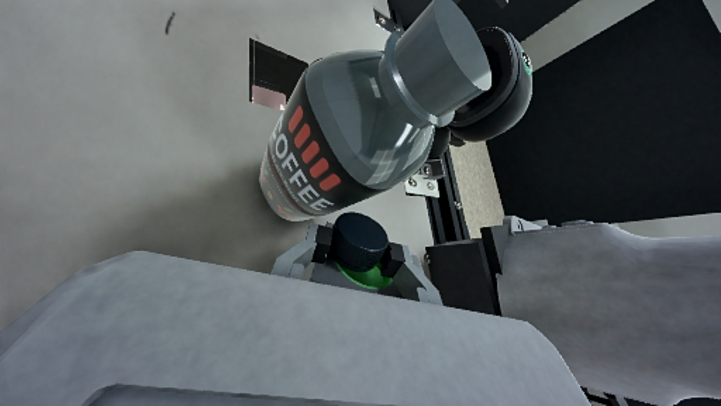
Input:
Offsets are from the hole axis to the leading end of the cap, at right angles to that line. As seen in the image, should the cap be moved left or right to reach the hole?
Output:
Right
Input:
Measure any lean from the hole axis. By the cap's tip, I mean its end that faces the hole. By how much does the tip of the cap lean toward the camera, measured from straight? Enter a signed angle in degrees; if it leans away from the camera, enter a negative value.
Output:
-4°
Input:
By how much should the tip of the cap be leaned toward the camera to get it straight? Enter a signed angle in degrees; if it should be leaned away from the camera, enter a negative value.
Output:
4°
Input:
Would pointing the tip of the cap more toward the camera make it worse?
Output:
No
